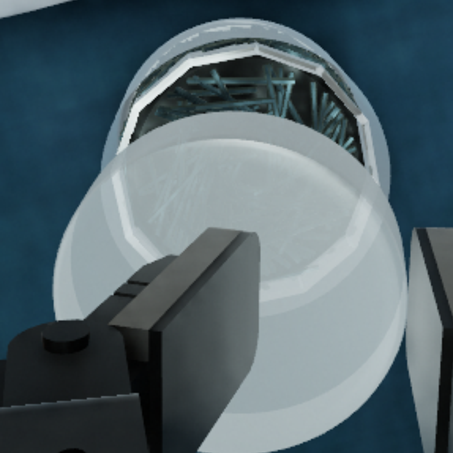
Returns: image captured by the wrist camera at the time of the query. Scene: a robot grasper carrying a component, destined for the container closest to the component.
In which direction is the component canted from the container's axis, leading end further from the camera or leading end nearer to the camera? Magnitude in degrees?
Nearer, 6.2°
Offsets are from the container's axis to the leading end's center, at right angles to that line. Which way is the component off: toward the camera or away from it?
Away from the camera, 10 mm.
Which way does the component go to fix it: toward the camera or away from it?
Toward the camera, 10 mm.
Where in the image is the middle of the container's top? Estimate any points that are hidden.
[248, 179]
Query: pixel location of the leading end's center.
[238, 269]
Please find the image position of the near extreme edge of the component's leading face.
[214, 112]
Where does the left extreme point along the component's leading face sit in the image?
[73, 283]
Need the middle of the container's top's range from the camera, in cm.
18.8 cm
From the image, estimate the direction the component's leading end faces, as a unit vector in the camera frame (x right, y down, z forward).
[-0.02, -0.30, 0.96]
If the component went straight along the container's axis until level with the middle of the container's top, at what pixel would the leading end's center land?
[234, 234]
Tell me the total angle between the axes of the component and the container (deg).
10.2°
